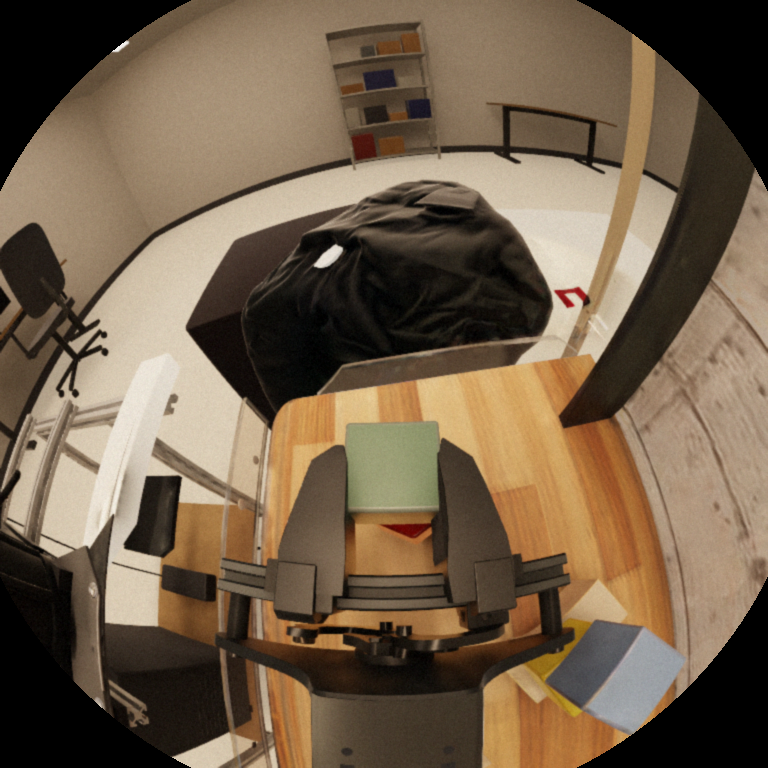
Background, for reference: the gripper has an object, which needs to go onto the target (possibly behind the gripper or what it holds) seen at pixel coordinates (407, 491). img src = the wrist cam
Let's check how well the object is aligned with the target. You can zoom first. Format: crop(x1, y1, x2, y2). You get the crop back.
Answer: crop(320, 420, 490, 590)
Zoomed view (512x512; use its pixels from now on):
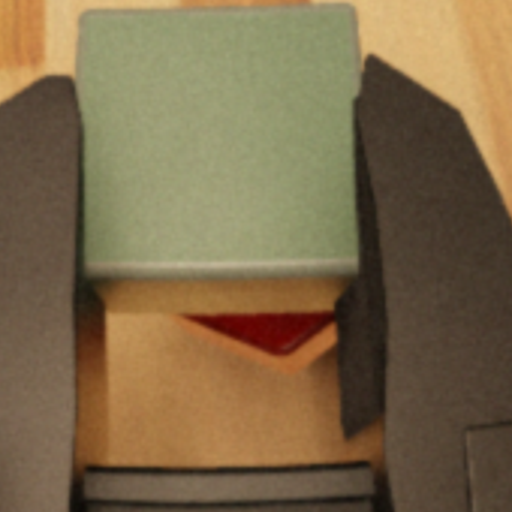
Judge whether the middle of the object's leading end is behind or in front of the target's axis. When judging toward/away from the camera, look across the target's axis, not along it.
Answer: in front
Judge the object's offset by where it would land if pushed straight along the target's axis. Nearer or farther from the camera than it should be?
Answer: nearer
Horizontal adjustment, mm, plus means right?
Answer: 5 mm
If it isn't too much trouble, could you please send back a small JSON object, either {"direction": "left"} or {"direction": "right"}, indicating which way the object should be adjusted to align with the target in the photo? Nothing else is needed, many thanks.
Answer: {"direction": "right"}
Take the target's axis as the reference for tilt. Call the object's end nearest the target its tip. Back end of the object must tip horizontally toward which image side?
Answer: Left
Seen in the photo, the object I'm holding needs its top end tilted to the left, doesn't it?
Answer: Yes
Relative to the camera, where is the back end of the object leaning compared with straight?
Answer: Toward the camera
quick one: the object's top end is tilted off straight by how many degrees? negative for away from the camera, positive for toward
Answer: +4°
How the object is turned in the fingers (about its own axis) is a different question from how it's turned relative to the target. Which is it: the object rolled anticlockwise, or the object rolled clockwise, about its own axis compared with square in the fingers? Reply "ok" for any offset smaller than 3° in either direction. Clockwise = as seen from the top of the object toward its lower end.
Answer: ok
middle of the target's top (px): [264, 215]
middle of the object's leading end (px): [221, 203]
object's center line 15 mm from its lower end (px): [217, 170]
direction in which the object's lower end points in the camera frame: [0.06, 0.56, 0.82]
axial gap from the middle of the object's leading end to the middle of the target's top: 2.0 cm
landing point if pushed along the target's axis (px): [238, 240]
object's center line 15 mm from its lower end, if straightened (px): [205, 166]
